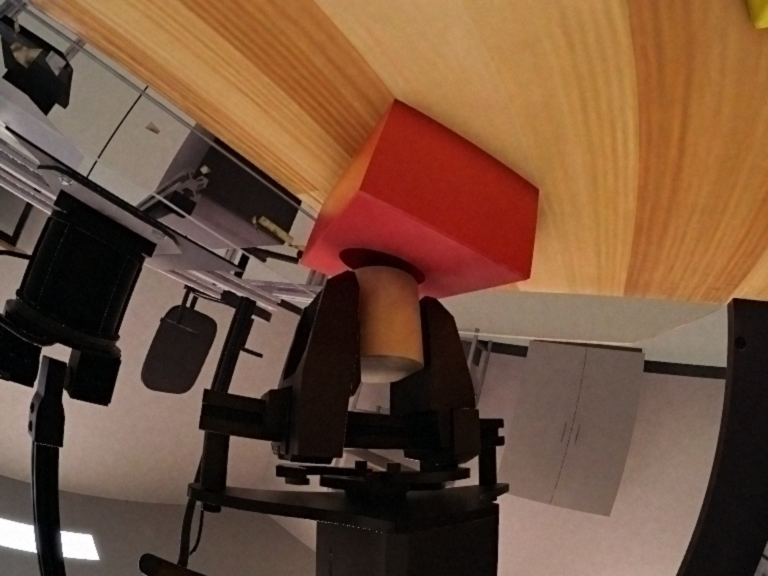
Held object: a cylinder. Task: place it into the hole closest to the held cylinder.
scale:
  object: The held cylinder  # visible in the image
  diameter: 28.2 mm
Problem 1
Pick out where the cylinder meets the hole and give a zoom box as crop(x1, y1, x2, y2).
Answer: crop(270, 210, 490, 430)
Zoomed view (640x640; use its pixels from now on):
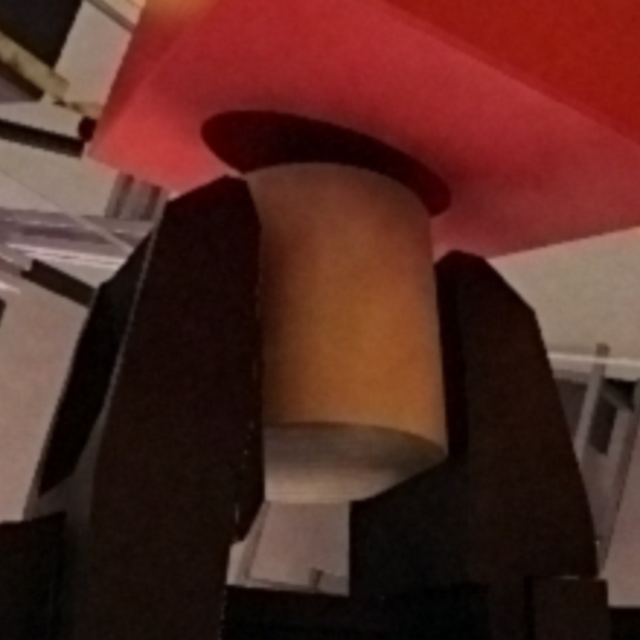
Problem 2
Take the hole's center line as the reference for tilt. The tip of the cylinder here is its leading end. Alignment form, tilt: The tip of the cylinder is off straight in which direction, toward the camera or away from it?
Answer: The tip is off straight by 18° away from the camera.
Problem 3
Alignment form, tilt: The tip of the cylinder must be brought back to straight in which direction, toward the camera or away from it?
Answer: The tip must be brought back 18° toward the camera.
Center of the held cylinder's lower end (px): (311, 228)
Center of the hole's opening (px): (324, 170)
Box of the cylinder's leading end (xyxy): [192, 159, 429, 284]
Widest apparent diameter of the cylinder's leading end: 237 px
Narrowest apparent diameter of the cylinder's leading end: 124 px
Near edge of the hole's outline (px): (338, 125)
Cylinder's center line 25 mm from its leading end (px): (313, 429)
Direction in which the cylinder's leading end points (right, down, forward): [-0.02, -0.85, 0.52]
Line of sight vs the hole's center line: 72°
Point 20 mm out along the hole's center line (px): (276, 331)
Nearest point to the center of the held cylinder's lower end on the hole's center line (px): (308, 222)
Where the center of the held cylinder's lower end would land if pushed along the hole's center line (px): (326, 176)
